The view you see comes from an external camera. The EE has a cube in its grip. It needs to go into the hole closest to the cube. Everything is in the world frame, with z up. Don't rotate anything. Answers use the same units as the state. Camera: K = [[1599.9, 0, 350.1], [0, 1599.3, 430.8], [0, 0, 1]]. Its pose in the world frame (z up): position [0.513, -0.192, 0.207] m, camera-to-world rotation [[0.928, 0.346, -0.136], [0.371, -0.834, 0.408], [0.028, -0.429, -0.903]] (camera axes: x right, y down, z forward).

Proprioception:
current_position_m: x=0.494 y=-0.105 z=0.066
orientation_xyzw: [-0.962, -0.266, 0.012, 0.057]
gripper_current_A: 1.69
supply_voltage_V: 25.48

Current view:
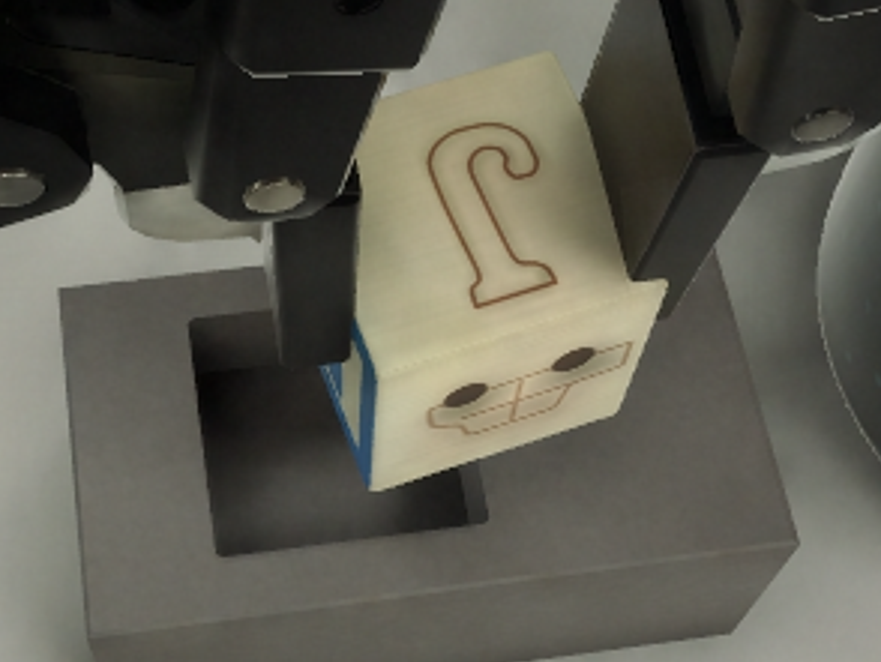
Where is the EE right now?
x=0.494 y=-0.105 z=0.066

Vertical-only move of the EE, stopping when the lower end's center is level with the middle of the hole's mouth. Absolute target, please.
x=0.494 y=-0.105 z=0.052
